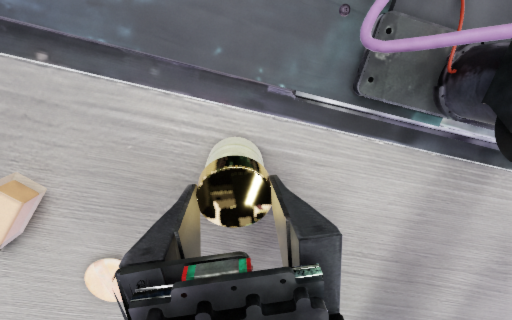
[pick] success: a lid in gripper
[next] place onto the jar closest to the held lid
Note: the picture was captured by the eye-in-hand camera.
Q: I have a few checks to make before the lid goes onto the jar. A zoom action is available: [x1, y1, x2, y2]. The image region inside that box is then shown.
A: [160, 110, 300, 250]
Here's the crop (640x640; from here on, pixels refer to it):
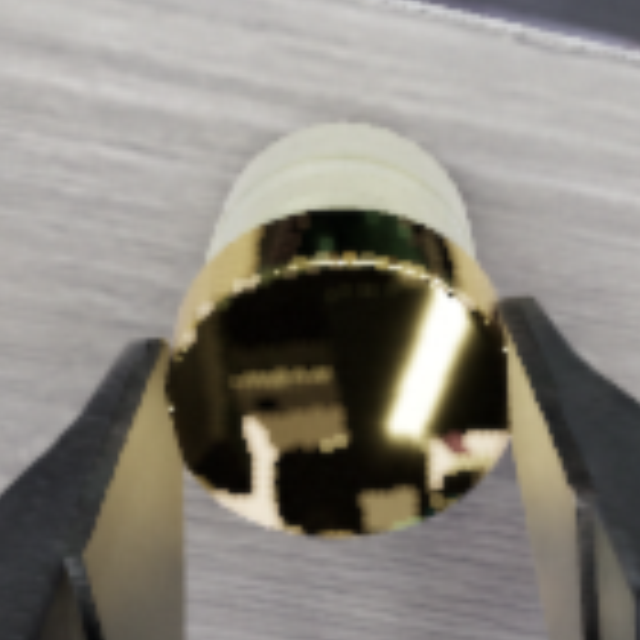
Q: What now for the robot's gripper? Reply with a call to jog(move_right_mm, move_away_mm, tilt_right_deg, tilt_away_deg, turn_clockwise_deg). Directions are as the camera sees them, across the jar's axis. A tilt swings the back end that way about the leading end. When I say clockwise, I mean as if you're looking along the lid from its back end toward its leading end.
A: jog(-0.9, 3.6, -3, -11, 0)
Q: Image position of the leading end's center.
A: (342, 351)
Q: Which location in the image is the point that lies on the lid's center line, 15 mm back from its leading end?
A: (343, 407)
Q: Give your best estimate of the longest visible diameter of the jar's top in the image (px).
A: 259 px
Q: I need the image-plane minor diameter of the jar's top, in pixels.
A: 236 px
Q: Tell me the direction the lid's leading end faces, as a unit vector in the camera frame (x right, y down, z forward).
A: [-0.08, -0.50, 0.86]
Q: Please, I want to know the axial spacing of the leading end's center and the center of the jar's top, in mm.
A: 23.5 mm
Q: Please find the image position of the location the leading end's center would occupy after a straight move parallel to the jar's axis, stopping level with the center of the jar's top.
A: (345, 298)
